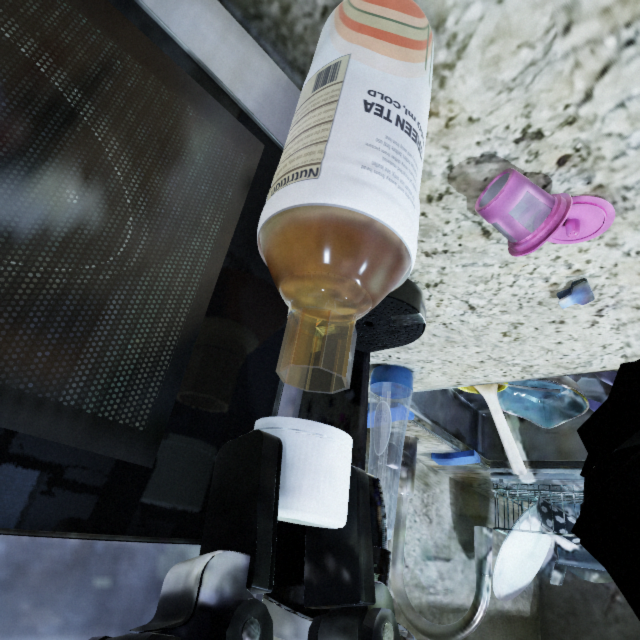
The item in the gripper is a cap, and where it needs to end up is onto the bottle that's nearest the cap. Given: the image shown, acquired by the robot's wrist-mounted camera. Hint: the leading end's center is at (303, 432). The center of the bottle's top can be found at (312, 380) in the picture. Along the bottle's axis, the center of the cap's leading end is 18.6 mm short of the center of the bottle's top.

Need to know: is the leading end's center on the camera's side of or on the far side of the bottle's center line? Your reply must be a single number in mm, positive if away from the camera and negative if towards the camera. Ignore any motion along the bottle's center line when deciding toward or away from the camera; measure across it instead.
-3

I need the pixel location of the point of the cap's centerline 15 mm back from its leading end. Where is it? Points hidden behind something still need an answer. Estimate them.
(294, 482)

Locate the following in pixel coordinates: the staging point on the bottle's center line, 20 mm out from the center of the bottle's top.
(302, 438)

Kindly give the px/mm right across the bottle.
2.9

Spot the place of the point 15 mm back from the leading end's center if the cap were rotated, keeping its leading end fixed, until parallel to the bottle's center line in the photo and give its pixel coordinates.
(294, 482)

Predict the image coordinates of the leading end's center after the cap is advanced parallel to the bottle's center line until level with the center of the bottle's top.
(313, 377)
